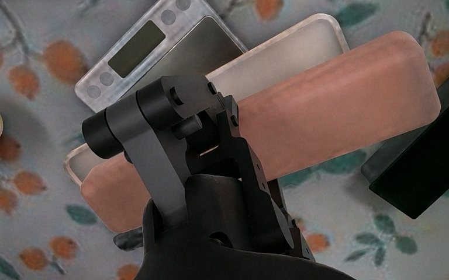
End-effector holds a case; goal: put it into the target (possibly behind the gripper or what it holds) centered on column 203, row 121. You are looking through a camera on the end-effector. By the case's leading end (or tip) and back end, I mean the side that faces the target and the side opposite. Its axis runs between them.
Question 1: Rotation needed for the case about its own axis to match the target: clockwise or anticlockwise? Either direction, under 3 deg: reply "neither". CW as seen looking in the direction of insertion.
neither
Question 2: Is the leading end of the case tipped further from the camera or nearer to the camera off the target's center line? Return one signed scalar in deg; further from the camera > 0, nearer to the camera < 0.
-5.4
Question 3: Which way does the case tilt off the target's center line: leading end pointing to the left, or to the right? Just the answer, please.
right
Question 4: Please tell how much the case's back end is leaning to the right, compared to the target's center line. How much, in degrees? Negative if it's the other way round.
-11.3
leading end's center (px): [237, 142]
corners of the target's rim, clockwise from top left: [60, 163], [329, 12], [355, 77], [100, 210]
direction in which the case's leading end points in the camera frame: [0.15, -0.48, 0.86]
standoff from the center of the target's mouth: 39.7 mm
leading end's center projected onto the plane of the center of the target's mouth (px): [233, 118]
